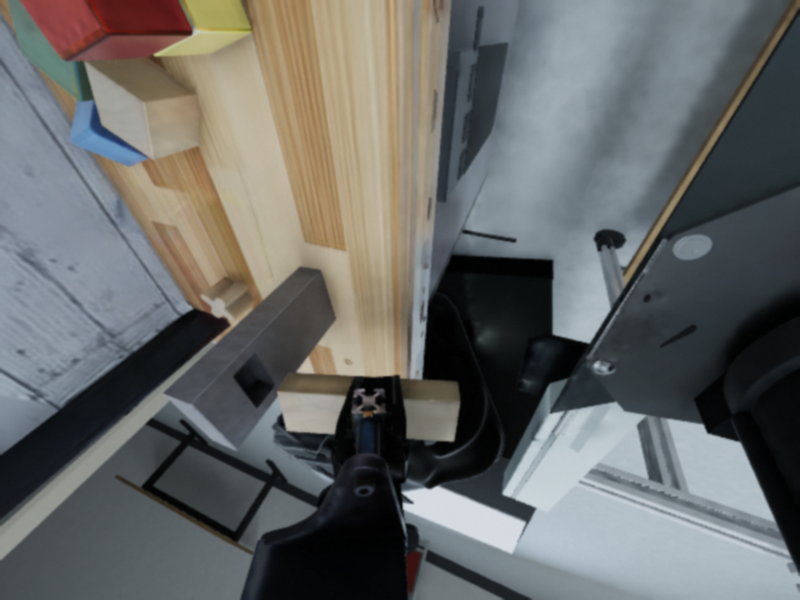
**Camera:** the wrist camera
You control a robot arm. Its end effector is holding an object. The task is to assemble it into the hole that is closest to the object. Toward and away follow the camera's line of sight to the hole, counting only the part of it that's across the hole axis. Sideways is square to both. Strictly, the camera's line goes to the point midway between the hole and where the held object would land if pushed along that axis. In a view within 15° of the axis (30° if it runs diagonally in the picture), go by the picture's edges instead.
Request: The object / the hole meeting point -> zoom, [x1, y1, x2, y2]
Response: [170, 250, 520, 600]
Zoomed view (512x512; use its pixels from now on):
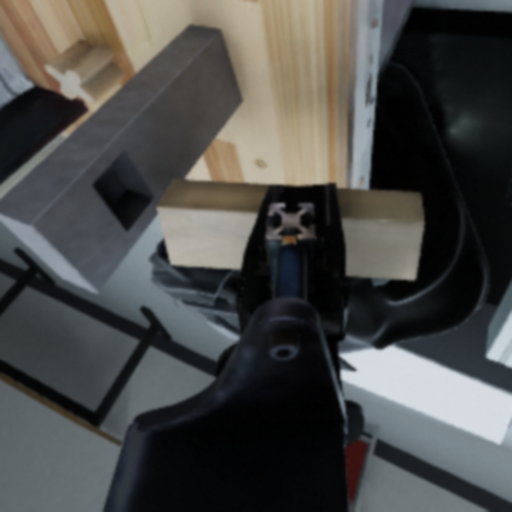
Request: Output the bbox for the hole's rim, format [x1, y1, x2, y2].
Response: [91, 149, 154, 232]
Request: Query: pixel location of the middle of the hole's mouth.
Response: [125, 191]
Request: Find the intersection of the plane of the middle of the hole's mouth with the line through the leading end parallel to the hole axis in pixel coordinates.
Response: [125, 206]
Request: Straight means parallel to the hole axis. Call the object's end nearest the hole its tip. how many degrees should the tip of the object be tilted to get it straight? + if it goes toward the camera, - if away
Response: -11°
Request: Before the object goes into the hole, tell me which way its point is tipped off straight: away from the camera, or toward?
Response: Toward
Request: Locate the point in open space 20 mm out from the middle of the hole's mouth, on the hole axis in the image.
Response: [168, 206]
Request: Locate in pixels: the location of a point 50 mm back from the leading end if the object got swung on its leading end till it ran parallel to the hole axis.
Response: [294, 264]
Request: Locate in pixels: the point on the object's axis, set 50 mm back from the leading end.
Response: [307, 232]
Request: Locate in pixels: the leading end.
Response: [170, 222]
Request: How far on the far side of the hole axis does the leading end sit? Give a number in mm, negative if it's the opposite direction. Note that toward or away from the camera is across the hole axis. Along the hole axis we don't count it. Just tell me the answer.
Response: +3.5
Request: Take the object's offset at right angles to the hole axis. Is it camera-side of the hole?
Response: No.
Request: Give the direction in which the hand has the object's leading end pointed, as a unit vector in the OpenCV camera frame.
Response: [-1.00, -0.05, 0.07]
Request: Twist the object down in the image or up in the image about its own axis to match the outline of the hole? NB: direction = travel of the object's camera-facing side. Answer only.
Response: down
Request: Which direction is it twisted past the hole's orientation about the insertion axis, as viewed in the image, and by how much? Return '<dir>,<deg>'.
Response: clockwise,13
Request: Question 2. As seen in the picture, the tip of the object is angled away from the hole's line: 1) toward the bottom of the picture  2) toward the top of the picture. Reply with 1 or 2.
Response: 1
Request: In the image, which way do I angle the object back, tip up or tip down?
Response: Tip up
